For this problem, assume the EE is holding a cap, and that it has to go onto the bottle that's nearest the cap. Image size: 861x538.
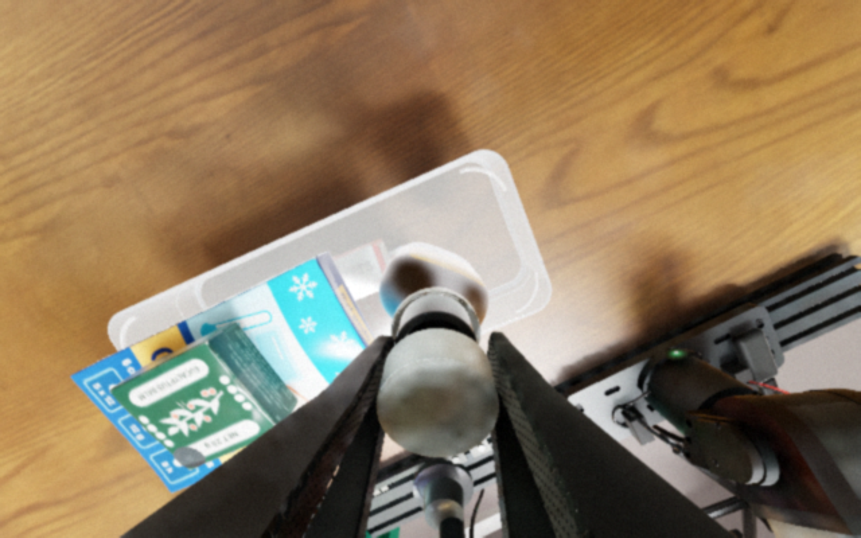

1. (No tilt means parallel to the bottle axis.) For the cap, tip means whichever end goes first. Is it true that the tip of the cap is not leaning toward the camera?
No
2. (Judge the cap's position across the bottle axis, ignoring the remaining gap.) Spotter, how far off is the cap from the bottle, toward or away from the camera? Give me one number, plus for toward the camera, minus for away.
-6 mm
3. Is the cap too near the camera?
No
